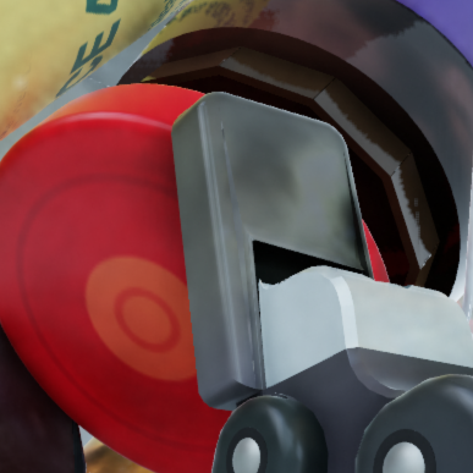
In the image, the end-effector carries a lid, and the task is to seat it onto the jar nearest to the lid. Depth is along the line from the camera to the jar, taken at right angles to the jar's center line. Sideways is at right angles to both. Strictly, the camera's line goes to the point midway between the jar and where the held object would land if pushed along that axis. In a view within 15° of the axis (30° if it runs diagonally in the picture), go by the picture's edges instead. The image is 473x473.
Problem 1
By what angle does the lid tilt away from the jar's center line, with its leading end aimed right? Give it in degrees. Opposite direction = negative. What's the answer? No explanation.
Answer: 0
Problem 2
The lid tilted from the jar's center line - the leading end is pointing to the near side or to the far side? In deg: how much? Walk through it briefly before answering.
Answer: If it were straight, the lid would be seen about 48° from end-on
It's seen about 45° from end-on
Its rear end leans 48 - 45 = 3° to the near side, so its leading end points to the far side
Answer: far side, 3 degrees
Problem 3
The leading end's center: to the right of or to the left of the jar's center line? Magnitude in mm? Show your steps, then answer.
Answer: Leading end at (184,281), jar at (237,233)
Gap along the axis ≈ 15.4 mm
Pushed straight on, it lands at (234,230)
Its miss has a component of 4.6 px left
Scale that way ≈ 6.31 px/mm
Offset = 4.6 / 6.31 = 0.7 mm
Answer: left, 0.7 mm
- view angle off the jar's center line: 44 degrees
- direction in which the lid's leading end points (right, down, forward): [0.59, -0.48, 0.65]
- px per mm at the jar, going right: 6.3
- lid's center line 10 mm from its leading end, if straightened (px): (147,318)
